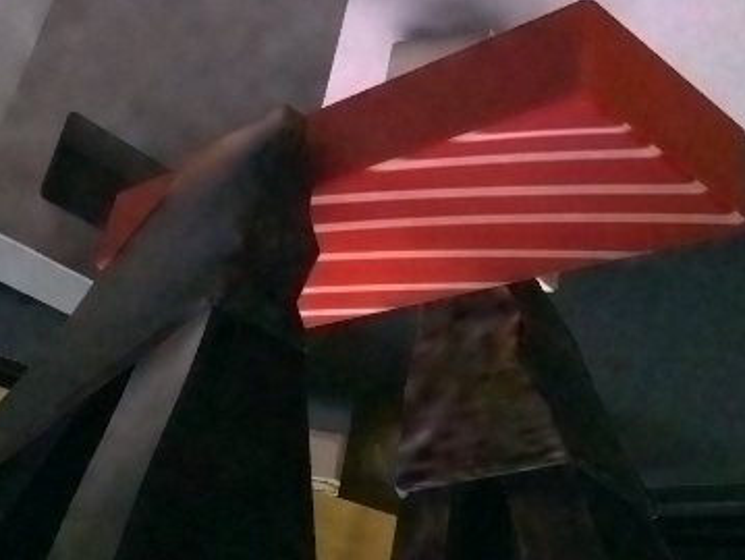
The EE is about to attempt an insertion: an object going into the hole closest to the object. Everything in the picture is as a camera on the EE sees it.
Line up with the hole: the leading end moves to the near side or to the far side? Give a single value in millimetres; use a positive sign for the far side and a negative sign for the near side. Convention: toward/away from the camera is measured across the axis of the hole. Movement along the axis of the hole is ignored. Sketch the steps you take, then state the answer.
Leading end at x=177, y=269, hole at x=130, y=195
Gap along the axis ≈ 4.9 mm
Pushed straight in, it lands at x=155, y=271
Its miss has a component of 17.1 px to the far side
Scale that way ≈ 5.8 px/mm
Offset = 17.1 / 5.8 = 2.9 mm
=> -2.9

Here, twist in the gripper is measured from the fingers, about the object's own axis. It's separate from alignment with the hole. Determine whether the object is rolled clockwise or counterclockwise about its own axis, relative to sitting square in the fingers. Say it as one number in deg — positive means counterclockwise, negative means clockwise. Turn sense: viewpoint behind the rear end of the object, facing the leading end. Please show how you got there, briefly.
Across its leading end, its midline runs from x=167, y=307 to x=187, y=232
Square in the fingers, that would run from x=167, y=308 to x=187, y=232
So it's rolled about 1° clockwise
=> -1

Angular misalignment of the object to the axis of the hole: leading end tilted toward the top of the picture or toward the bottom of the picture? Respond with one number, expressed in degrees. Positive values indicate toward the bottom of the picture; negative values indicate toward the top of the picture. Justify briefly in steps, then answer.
Leading end at x=177, y=269
50 mm back along its center line: x=460, y=181
If it were straight, that would be at x=485, y=243
The difference has a component of 65.0 px toward the top of the picture
At about 9.94 px/mm, that's 65.0 / 9.94 = 6.5 mm
Its rear end leans asin(6.5 / 50) = 7° that way, so its leading end points toward the bottom of the picture
=> +7

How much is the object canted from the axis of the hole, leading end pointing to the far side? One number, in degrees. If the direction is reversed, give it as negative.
+2
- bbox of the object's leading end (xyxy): [90, 191, 256, 345]
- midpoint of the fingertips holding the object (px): x=376, y=178
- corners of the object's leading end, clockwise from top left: x=115, y=191, x=256, y=271, x=238, y=345, x=90, y=267
